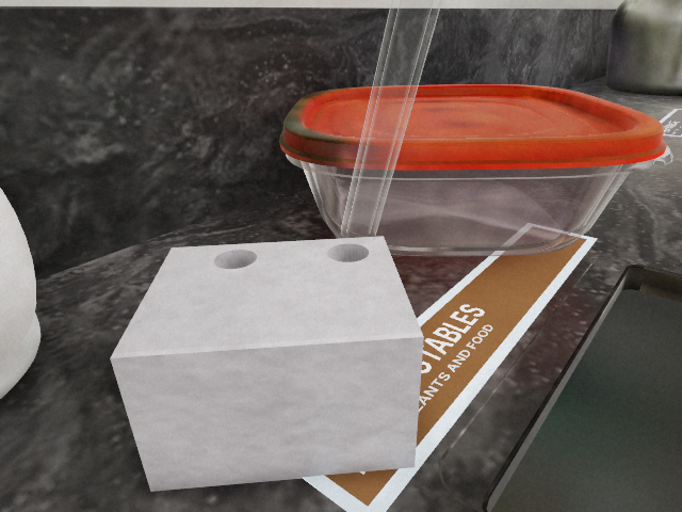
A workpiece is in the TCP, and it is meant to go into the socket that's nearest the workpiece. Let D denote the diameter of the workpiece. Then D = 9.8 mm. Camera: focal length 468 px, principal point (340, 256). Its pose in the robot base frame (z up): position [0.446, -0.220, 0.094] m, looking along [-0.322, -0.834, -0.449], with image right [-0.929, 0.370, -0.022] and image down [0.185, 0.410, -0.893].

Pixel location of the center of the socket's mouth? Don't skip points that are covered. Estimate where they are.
(348, 252)

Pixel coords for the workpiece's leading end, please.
(357, 233)

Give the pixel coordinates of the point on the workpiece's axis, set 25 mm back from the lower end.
(378, 151)

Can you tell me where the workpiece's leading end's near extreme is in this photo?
(357, 244)

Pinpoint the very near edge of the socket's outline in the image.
(347, 262)

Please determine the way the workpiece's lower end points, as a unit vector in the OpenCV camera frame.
[-0.18, 0.77, 0.62]

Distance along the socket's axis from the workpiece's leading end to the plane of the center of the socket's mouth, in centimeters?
0.29 cm

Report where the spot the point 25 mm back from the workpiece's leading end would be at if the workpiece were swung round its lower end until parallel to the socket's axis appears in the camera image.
(357, 142)

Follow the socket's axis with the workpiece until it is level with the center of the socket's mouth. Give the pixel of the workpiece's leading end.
(358, 242)

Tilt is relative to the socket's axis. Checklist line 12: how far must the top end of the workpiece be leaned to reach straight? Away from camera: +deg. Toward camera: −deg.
12°

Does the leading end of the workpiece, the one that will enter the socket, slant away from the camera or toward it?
away

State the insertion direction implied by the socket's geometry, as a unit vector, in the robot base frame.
[0.00, 0.00, -1.00]

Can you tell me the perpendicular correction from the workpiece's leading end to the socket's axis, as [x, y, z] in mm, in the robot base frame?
[4.9, 4.6, 0.0]

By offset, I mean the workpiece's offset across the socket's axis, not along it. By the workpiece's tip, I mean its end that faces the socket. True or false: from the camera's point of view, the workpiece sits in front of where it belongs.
False

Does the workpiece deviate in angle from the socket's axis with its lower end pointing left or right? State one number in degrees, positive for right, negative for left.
-12

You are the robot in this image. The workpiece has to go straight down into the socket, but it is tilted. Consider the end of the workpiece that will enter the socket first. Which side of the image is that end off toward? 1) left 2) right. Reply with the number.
1
